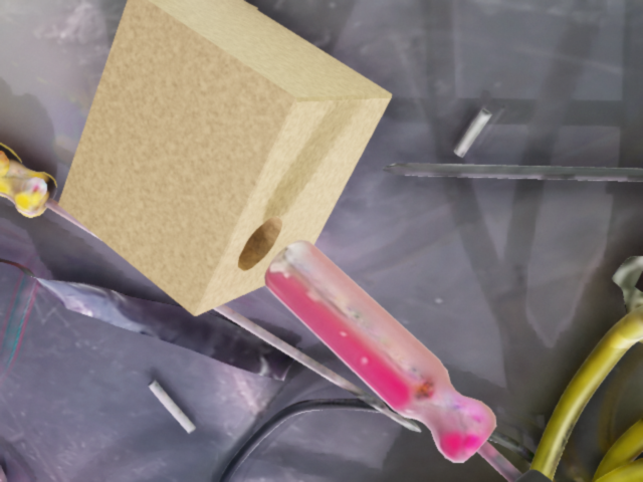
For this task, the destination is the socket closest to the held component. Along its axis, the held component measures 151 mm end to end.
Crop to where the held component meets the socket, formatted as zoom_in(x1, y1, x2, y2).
zoom_in(180, 102, 560, 482)
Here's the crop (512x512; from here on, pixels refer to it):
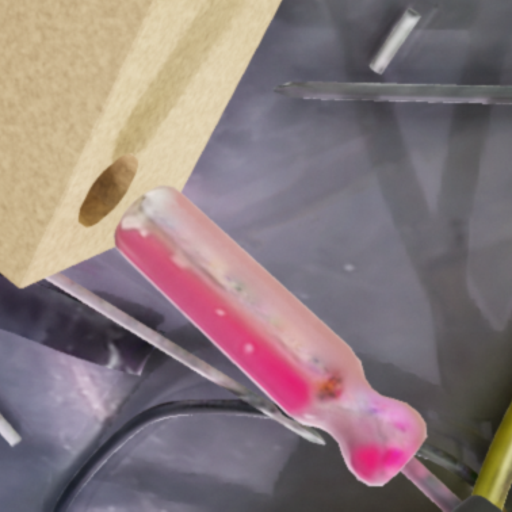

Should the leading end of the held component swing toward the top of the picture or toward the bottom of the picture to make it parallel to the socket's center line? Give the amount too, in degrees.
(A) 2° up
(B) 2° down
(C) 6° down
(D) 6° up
C

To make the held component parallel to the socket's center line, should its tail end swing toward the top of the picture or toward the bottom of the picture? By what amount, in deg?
6° up

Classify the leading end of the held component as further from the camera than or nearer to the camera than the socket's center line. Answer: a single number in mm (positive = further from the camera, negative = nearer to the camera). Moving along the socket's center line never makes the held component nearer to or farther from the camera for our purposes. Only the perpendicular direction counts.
-5

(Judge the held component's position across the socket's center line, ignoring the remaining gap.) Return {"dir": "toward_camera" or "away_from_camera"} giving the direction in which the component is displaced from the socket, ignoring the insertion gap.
{"dir": "toward_camera"}

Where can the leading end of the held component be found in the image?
(134, 207)

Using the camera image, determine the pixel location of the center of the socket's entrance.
(108, 190)

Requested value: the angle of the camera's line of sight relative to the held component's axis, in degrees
71

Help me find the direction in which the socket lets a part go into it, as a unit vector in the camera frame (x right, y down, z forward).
[-0.77, -0.56, 0.30]

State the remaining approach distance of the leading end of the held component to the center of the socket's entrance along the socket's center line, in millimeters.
8 mm

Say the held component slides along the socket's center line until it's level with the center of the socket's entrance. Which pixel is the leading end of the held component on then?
(102, 183)

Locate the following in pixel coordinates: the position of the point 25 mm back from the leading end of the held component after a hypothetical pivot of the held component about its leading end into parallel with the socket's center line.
(236, 284)
